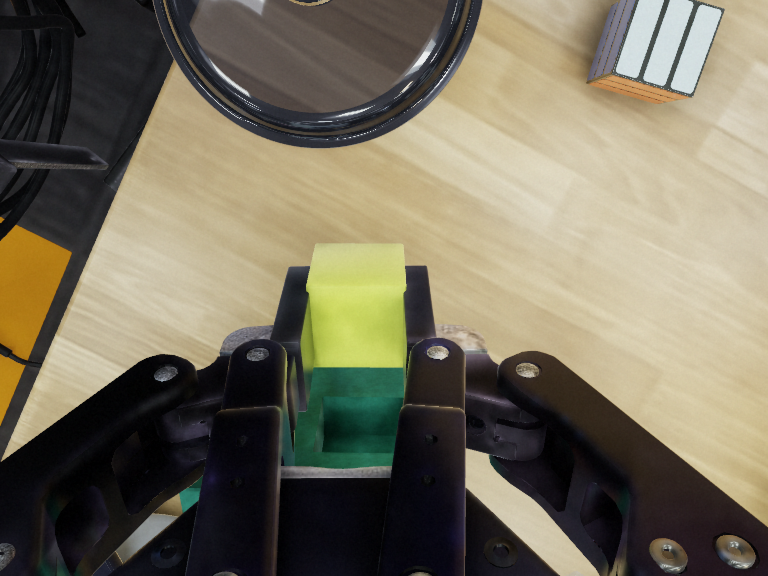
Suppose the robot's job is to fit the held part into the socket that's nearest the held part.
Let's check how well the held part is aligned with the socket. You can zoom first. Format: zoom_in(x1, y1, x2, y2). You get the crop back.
zoom_in(190, 190, 540, 540)
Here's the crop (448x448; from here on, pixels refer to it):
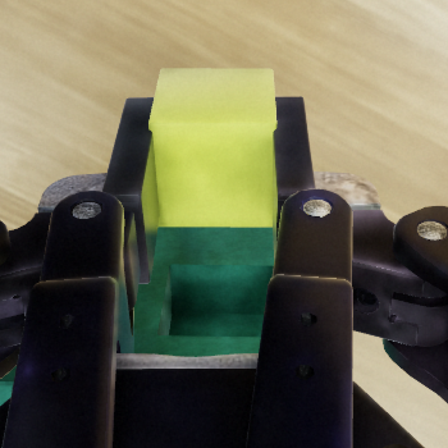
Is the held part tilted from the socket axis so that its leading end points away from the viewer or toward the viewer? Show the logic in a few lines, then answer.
If it were straight, the held part would be seen about 59° from end-on
It's seen about 56° from end-on
Its rear end leans 59 - 56 = 3° toward the viewer, so its leading end points away from the viewer
Final answer: away
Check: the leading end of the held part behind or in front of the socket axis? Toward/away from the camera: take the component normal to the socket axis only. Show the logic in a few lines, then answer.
Leading end at (216, 194), socket at (219, 298)
Gap along the axis ≈ 26.0 mm
Pushed straight in, it lands at (218, 285)
Its miss has a component of 13.0 px away from the viewer
Scale that way ≈ 2.6 px/mm
Offset = 13.0 / 2.6 = 5.0 mm
Final answer: behind
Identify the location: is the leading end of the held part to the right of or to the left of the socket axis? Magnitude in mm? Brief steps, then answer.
Leading end at (216, 194), socket at (219, 298)
Gap along the axis ≈ 26.0 mm
Pushed straight in, it lands at (218, 285)
Its miss has a component of 1.5 px to the left
Scale that way ≈ 4.12 px/mm
Offset = 1.5 / 4.12 = 0.4 mm
Final answer: left, 0.4 mm
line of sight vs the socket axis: 51°
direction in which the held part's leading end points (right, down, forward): [0.00, 0.87, 0.49]
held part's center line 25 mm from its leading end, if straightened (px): (215, 95)
